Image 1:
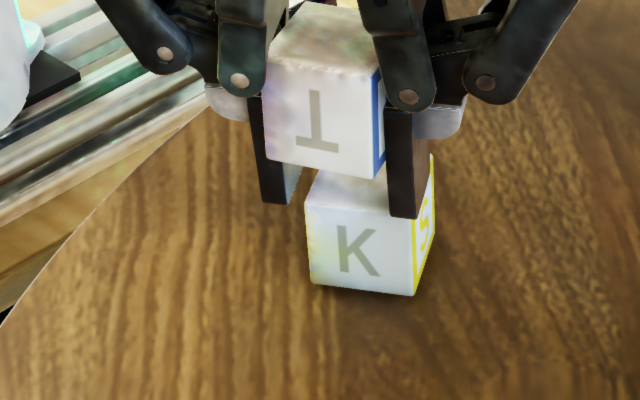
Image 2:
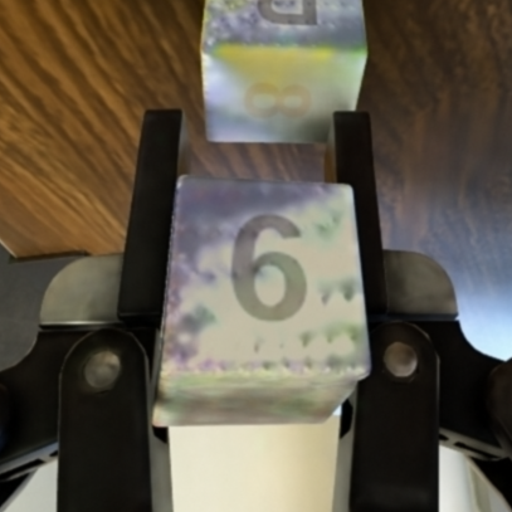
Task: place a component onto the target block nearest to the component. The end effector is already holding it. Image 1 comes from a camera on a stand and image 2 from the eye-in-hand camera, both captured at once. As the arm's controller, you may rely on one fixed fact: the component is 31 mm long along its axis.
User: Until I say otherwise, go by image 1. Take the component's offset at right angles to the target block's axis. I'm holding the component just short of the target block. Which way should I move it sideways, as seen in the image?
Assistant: Right.
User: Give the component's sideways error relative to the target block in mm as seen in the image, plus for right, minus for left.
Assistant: -7 mm
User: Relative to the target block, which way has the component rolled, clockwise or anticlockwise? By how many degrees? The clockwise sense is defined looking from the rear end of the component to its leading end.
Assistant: clockwise, 7.7 deg
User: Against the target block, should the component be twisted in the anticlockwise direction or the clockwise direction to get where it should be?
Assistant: anticlockwise
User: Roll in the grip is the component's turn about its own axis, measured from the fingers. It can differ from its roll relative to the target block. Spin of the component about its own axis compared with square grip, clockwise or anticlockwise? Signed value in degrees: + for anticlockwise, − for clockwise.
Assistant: -8.7
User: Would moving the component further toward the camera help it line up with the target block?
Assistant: No
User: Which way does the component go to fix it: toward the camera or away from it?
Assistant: Away from the camera, 9 mm.
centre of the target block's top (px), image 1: (369, 176)
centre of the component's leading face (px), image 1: (340, 139)
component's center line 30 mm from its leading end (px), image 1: (336, 39)
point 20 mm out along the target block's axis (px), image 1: (366, 115)
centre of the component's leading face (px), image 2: (254, 218)
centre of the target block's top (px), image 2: (281, 101)
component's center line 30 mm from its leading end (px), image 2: (253, 398)
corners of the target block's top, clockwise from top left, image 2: (199, 48), (369, 52), (349, 145), (205, 144)
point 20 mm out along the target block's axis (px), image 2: (282, 195)
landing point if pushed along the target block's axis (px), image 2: (256, 133)
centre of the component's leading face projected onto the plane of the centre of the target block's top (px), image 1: (343, 197)
